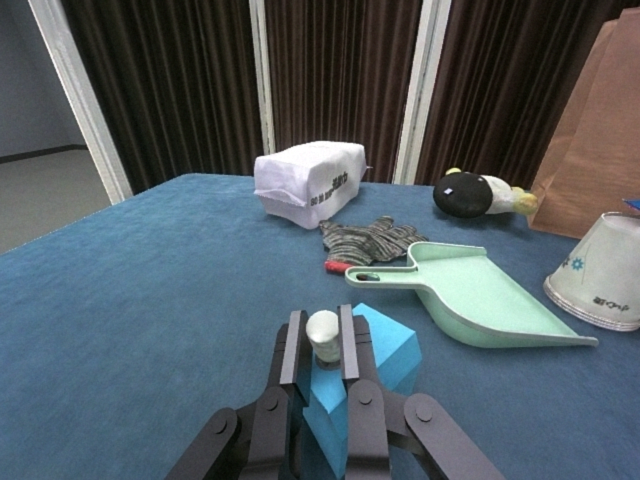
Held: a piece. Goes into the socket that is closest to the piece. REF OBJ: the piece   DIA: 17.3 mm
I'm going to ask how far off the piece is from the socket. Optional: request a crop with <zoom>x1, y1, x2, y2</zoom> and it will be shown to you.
<zoom>270, 300, 370, 400</zoom>
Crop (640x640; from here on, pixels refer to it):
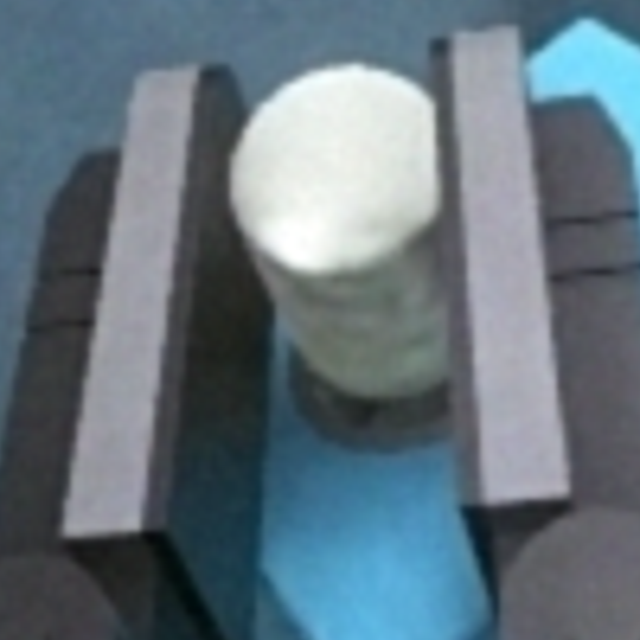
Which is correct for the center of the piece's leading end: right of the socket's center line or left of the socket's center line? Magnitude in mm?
0 mm
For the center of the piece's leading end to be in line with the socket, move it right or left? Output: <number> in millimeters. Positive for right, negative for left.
0
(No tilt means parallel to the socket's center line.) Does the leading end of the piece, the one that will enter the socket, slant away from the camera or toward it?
away
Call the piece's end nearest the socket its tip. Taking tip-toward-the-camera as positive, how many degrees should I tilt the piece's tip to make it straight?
18.8 degrees
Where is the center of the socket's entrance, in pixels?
(411,338)
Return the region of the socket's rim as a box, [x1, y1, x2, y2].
[311, 255, 514, 430]
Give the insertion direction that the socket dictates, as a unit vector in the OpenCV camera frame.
[0.33, 0.88, 0.35]
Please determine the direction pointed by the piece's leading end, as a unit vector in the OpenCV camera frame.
[0.21, 0.75, 0.63]
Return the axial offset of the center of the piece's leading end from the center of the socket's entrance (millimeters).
5
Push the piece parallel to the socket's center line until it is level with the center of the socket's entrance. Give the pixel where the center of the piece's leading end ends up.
(408,342)
